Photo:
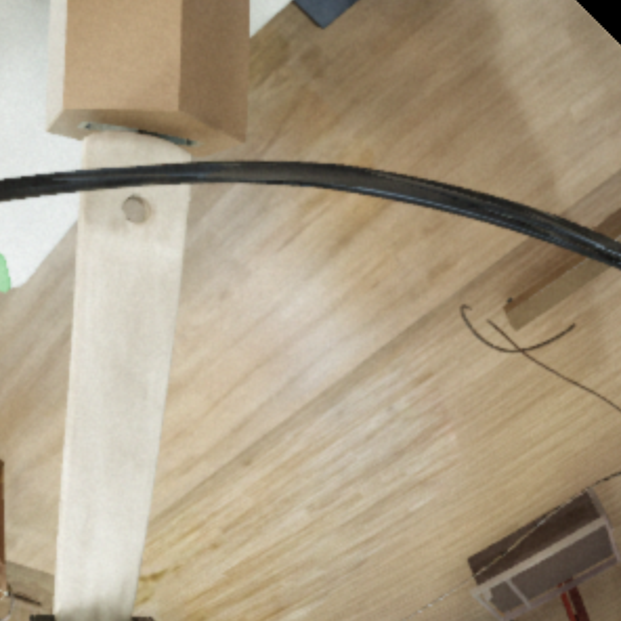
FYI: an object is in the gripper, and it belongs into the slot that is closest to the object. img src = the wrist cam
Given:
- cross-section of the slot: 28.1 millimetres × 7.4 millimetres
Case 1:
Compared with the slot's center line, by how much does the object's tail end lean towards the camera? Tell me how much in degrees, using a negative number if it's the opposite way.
6
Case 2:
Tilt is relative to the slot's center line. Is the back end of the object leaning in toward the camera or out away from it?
toward
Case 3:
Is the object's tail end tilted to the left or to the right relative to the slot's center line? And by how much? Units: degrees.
Right, 1°
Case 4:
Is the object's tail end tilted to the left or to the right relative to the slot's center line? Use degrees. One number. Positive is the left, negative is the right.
-1
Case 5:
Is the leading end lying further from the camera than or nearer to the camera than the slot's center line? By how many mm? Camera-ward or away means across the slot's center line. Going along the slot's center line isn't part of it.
Unclear from this view: probably between 12.0 mm nearer and 1.0 mm nearer. A closer look or another angle would help.
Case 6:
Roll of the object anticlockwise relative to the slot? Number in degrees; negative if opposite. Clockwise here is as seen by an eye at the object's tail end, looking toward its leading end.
0
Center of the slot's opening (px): (141, 133)
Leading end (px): (139, 135)
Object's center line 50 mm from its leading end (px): (128, 323)
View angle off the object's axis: 70°
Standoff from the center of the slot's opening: 2.0 mm
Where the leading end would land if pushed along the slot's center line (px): (140, 128)
